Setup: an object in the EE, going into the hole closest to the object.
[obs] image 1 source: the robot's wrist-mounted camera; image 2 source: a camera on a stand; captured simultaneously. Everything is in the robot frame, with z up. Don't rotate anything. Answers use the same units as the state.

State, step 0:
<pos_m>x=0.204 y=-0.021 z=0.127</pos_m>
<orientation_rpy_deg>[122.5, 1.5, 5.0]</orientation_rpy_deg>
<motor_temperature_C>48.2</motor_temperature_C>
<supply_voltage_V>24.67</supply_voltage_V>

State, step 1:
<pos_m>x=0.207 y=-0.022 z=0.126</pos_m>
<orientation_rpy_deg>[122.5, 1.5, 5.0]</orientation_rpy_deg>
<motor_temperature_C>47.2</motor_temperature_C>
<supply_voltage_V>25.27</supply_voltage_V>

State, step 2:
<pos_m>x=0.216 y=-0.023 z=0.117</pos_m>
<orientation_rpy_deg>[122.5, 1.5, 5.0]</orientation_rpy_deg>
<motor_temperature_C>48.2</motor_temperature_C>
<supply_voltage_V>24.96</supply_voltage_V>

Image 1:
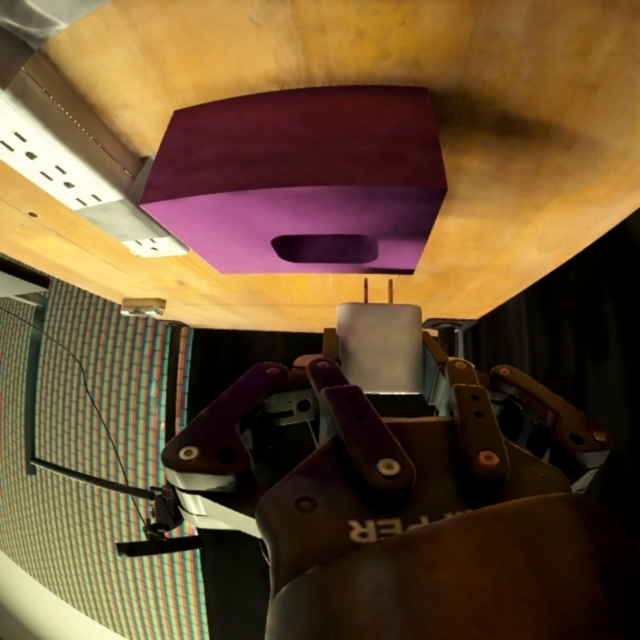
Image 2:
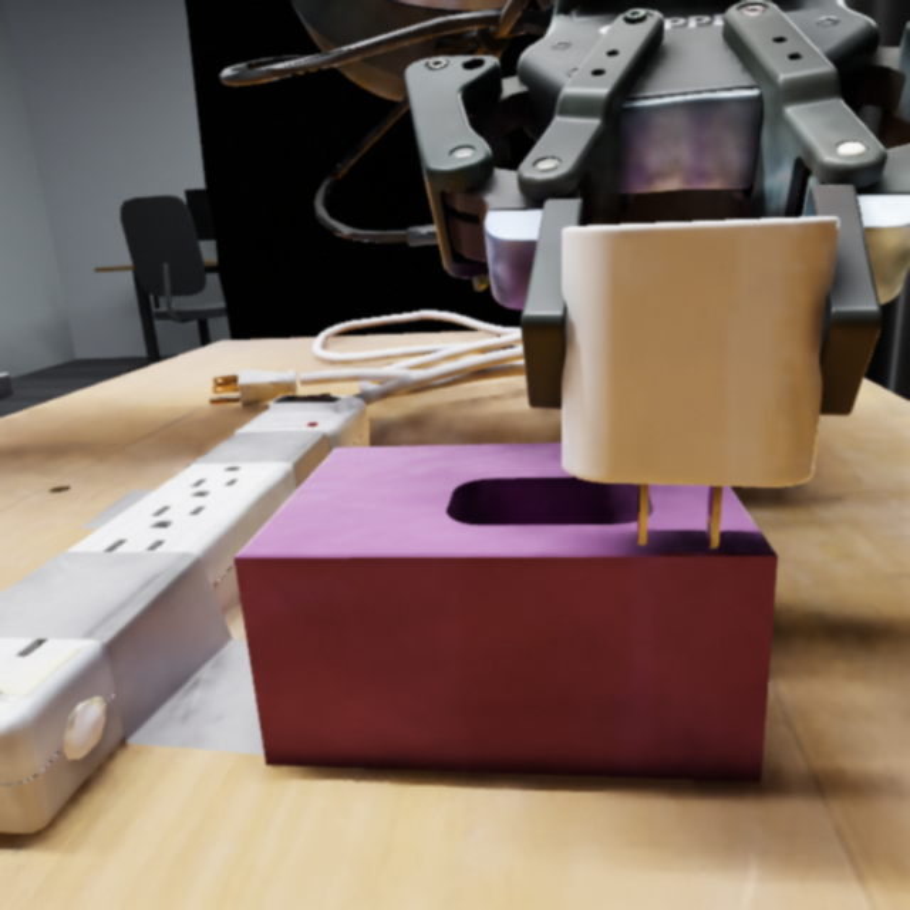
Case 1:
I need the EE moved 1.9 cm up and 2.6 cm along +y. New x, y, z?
x=0.216 y=0.003 z=0.136

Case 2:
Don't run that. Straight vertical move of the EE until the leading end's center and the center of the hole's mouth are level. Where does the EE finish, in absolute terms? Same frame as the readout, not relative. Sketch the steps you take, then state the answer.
Now at x=0.216 y=-0.023 z=0.117
Move by x=0.000 y=0.000 z=-0.002
x: 0.216 + 0.000 = 0.216
y: -0.023 + 0.000 = -0.023
z: 0.117 - 0.002 = 0.115
Final answer: x=0.216 y=-0.023 z=0.115
